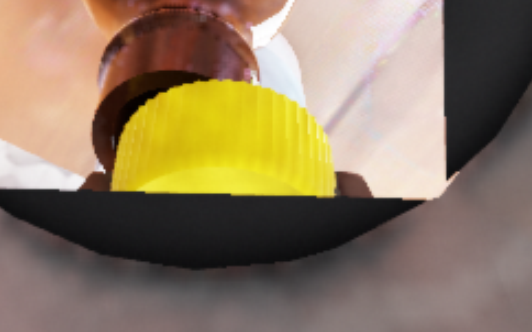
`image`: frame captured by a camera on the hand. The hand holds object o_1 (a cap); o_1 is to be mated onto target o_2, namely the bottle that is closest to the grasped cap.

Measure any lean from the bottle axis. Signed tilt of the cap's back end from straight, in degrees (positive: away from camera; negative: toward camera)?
+5.8°
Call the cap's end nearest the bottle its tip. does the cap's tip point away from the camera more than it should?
no
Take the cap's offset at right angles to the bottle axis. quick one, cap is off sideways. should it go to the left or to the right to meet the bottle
to the left
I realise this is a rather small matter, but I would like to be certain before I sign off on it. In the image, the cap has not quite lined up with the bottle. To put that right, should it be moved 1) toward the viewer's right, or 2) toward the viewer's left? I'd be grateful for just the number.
2
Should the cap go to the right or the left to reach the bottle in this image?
The left
